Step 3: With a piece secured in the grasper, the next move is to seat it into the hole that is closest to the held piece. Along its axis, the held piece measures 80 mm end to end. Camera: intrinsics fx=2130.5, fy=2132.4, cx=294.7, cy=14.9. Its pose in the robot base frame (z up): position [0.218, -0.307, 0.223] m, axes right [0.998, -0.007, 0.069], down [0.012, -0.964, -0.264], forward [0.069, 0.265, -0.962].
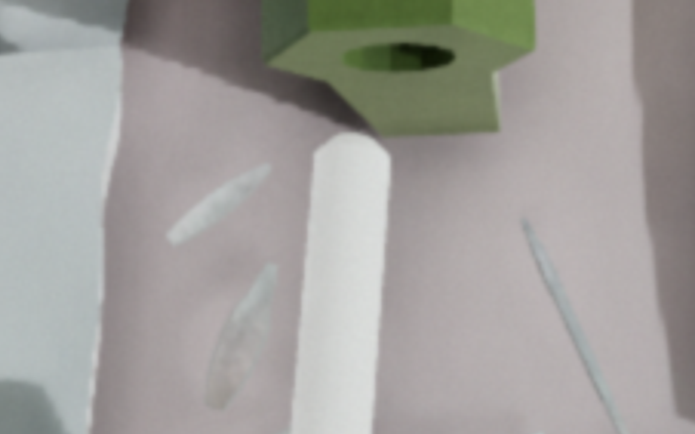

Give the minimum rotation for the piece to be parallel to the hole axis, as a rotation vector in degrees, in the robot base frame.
[8, 0, 6]
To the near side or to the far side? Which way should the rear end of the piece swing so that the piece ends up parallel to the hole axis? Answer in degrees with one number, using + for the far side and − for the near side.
8
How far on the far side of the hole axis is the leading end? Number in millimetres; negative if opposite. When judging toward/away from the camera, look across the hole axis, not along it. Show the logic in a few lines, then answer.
Leading end at (354, 140), hole at (397, 58)
Gap along the axis ≈ 7.1 mm
Pushed straight in, it lands at (353, 65)
Its miss has a component of 6.8 px to the far side
Scale that way ≈ 2.64 px/mm
Offset = 6.8 / 2.64 = 2.6 mm
=> 2.6
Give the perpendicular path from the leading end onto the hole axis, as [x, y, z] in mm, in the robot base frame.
[3.8, 0.0, 3.0]
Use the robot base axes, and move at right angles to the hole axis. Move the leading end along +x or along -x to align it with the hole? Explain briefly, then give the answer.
Move right ≈ 4.1 mm, along [0.99, 0.00, 0.11]
Move to the far side ≈ -2.6 mm, along [0.11, 0.00, -0.99]
x: 4.1 × 0.99 + -2.6 × 0.11 = 3.8 mm
=> +x
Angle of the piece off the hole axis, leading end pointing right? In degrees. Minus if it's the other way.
5
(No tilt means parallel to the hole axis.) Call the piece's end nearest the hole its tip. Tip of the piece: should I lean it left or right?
Left.
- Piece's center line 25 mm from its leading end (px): (333, 409)
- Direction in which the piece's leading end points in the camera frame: [0.08, -0.91, 0.40]
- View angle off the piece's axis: 70 degrees
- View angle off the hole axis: 76 degrees
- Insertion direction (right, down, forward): [-0.01, -0.96, 0.26]
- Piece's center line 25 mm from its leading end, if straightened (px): (358, 416)
